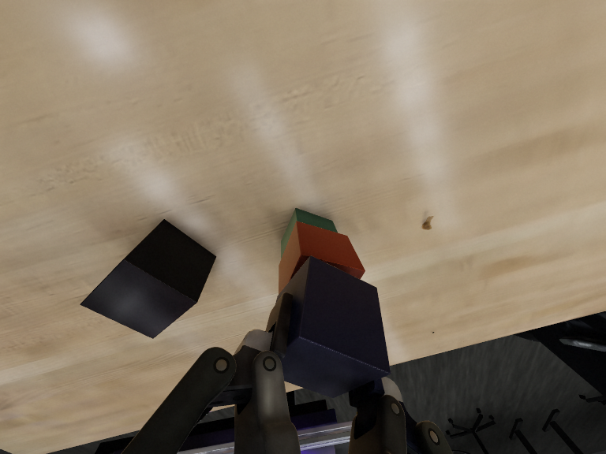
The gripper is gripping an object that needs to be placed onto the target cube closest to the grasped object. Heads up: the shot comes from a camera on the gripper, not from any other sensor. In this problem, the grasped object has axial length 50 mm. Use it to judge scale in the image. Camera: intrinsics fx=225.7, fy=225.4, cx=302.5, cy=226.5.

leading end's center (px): [324, 291]
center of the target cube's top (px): [320, 289]
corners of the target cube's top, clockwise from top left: [300, 254], [366, 271], [337, 318], [277, 306]
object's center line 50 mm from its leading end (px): [318, 372]
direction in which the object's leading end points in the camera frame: [0.13, -0.59, 0.79]
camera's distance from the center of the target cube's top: 17.2 cm
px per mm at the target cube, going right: 1.4
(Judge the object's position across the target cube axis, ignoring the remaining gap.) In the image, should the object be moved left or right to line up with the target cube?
Left
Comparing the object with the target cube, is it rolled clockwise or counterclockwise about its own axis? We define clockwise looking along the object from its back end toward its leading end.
clockwise
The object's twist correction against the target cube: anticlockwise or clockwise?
The twist correction is anticlockwise.
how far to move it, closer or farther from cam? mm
farther, 6.6 mm
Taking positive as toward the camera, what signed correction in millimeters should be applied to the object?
-6.6 mm
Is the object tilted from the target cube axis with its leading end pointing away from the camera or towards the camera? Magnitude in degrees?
towards, 6°
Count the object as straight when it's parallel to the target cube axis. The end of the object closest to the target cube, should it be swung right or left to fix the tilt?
It should be swung left.
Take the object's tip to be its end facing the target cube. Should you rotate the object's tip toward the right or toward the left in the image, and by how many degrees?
Toward the left, 14°
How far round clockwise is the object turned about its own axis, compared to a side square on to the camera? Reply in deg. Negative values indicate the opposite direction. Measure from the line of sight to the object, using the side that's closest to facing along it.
+29
